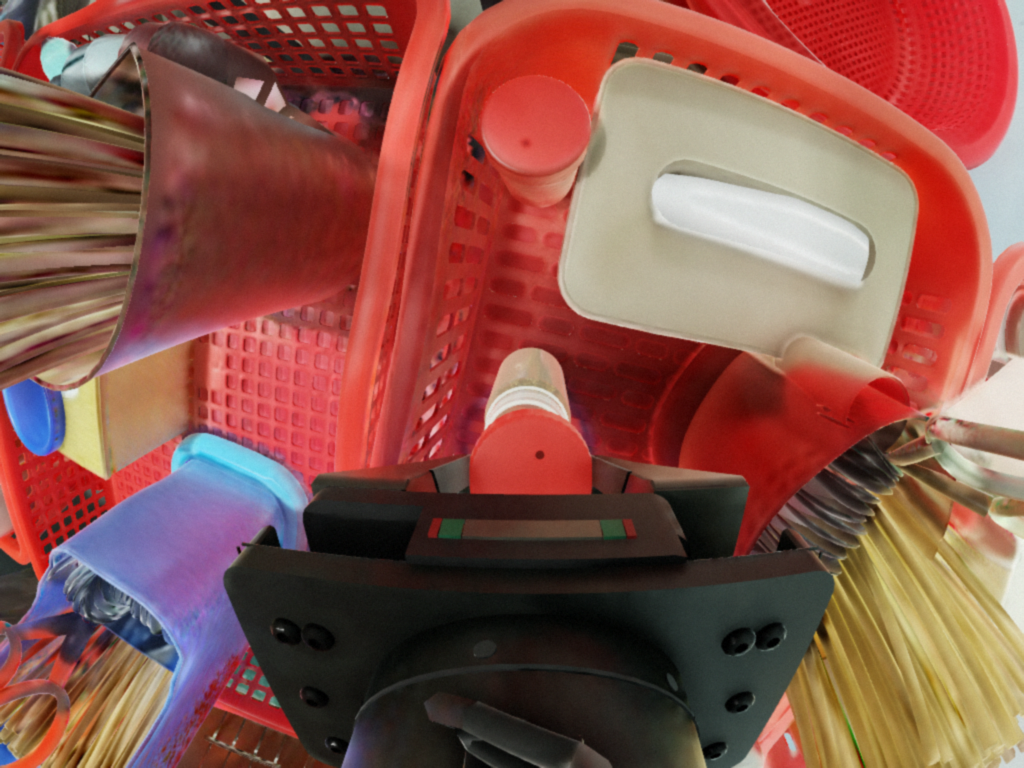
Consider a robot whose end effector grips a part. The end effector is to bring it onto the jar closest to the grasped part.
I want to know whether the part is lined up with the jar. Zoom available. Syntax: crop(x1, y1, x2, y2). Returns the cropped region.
crop(430, 370, 610, 550)
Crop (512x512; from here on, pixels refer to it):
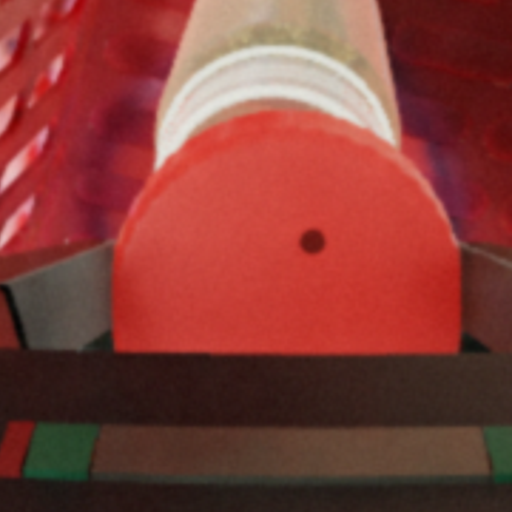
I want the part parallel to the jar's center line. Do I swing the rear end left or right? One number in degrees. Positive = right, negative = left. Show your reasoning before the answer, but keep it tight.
Leading end at (286, 277)
10 mm back along its center line: (286, 295)
If it were straight, that would be at (285, 313)
The difference has a component of 0.4 px right
At about 8.42 px/mm, that's 0.4 / 8.42 = 0.0 mm
Its rear end leans asin(0.0 / 10) = 0° that way
=> 0
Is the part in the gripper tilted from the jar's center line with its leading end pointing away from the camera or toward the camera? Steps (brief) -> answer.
If it were straight, the part would be seen about 25° from end-on
It's seen about 13° from end-on
Its rear end leans 25 - 13 = 12° toward the camera, so its leading end points away from the camera
=> Away
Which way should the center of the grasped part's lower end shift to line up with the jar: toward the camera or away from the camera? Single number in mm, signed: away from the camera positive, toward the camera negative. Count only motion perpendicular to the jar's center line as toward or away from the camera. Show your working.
Leading end at (286, 277), jar at (272, 199)
Gap along the axis ≈ 26.7 mm
Pushed straight on, it lands at (290, 197)
Its miss has a component of 3.0 px toward the camera
Scale that way ≈ 6.41 px/mm
Offset = 3.0 / 6.41 = 0.5 mm
=> +0.5
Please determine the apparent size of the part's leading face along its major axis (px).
339
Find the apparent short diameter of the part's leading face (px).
327
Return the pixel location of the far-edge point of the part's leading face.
(276, 437)
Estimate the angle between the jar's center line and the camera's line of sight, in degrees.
22
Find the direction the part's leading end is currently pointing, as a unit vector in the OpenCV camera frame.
[0.04, -0.05, 1.00]
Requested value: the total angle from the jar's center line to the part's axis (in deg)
13
